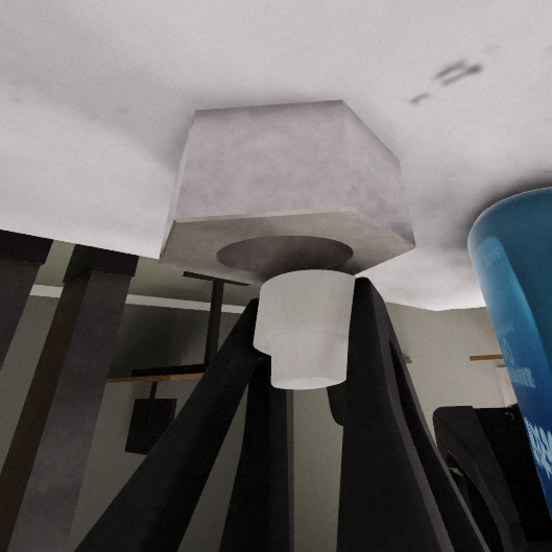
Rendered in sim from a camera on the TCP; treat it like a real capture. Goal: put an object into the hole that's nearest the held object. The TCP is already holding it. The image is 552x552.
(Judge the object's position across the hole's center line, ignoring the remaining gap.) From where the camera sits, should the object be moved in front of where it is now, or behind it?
in front
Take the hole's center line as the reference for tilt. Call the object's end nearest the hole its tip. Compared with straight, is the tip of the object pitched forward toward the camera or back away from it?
The tip is pitched back away from the camera.
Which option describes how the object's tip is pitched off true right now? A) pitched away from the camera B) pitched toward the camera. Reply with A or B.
A
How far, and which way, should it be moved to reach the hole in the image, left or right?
7 mm left
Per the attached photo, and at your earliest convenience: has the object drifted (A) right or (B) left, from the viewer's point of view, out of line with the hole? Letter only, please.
A
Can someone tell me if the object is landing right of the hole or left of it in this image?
It's landing right of it.
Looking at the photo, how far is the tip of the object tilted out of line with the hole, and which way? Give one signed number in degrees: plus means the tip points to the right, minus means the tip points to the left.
2°
